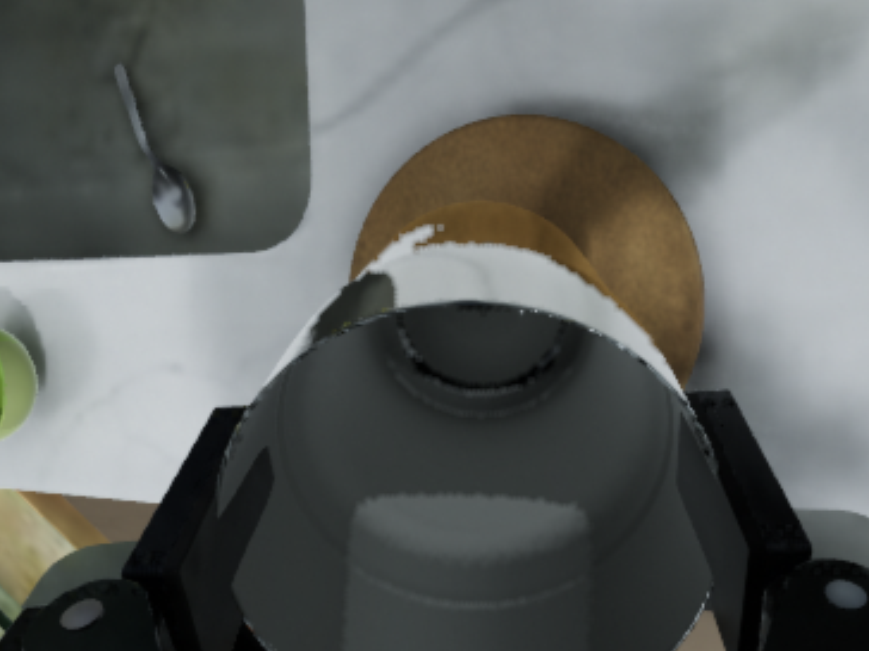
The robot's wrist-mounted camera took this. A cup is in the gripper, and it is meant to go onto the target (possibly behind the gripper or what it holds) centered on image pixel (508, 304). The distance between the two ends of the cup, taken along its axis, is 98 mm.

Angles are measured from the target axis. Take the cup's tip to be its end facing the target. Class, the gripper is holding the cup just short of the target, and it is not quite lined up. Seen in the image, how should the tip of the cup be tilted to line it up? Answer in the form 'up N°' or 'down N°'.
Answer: down 18°

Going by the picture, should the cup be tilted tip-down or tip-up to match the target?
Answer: tip-down

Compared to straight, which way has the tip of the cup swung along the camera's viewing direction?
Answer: Away from the camera
